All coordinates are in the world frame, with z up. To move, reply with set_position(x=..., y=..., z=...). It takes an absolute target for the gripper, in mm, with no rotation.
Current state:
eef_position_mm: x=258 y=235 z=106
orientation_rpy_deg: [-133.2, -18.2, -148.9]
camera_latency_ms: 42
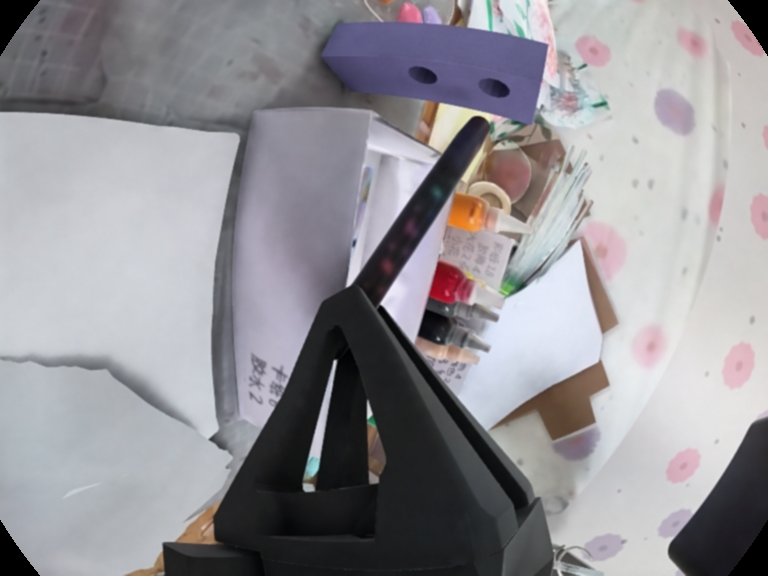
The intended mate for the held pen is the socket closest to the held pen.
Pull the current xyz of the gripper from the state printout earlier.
x=258 y=235 z=106
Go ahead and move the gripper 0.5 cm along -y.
set_position(x=258, y=230, z=106)
